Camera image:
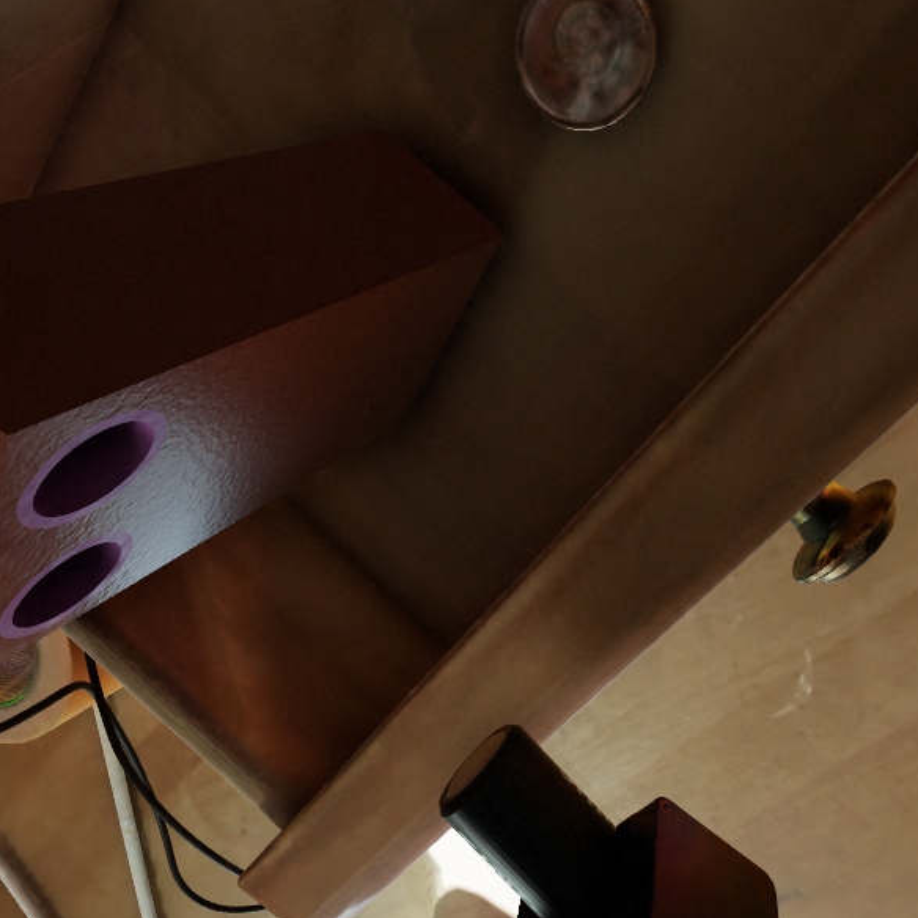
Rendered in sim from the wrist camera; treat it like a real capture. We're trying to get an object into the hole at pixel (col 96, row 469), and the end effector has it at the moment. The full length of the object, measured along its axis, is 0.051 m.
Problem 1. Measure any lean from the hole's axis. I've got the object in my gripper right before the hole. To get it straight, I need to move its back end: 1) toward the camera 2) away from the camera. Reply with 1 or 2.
1

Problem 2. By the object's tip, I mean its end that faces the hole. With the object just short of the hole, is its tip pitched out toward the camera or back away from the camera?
Out toward the camera

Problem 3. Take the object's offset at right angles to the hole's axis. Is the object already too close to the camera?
No

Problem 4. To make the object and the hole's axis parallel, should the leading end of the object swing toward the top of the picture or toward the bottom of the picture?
down

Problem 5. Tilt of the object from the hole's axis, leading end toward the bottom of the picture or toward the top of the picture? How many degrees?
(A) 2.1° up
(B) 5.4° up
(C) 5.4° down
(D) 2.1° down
A
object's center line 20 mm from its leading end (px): [587, 873]
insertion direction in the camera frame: [-0.75, -0.66, 0.04]
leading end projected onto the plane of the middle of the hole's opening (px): [142, 465]
